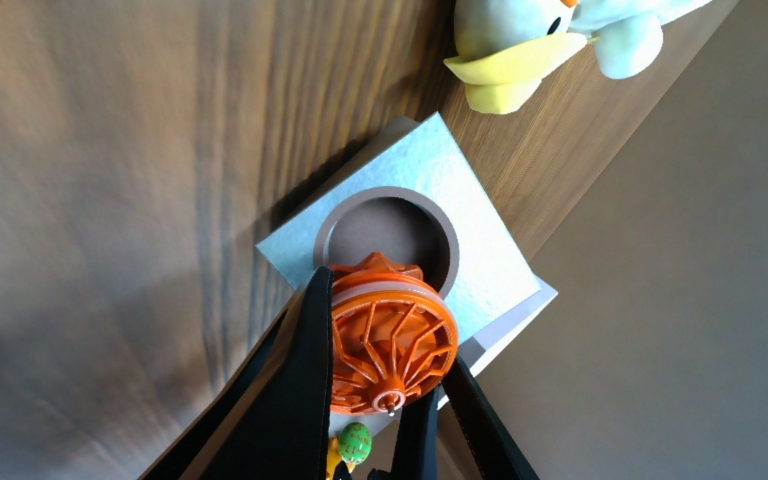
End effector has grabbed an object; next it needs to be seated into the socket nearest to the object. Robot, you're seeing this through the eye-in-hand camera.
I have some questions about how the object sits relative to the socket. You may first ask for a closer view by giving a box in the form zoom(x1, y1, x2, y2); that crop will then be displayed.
zoom(200, 140, 540, 480)
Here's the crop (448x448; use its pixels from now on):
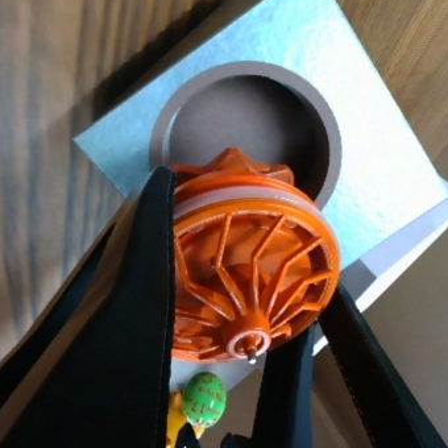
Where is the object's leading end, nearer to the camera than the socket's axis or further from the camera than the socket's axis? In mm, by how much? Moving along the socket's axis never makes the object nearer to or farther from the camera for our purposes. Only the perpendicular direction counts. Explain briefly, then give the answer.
Leading end at (223, 224), socket at (247, 160)
Gap along the axis ≈ 14.1 mm
Pushed straight in, it lands at (222, 204)
Its miss has a component of 39.9 px further from the camera
Scale that way ≈ 2.83 px/mm
Offset = 39.9 / 2.83 = 14.1 mm
Answer: further, 14.1 mm
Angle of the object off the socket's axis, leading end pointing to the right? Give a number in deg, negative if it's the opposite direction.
-5
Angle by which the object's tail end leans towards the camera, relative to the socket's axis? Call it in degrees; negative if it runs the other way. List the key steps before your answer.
If it were straight, the object would be seen about 27° from end-on
It's seen about 40° from end-on
Its tail end leans 40 - 27 = 13° further from the camera, so its leading end points nearer to the camera
Answer: -13
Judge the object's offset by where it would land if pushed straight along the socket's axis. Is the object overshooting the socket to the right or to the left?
left
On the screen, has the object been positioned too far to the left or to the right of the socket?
It has been positioned too far to the left.
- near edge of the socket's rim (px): (235, 75)
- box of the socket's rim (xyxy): [162, 75, 329, 236]
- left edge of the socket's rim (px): (163, 173)
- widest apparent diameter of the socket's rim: 169 px
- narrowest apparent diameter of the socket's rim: 161 px
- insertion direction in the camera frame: [-0.08, -0.20, 0.98]
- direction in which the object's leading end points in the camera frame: [-0.19, -0.40, 0.90]
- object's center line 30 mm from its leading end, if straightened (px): (227, 294)
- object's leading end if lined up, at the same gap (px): (252, 173)
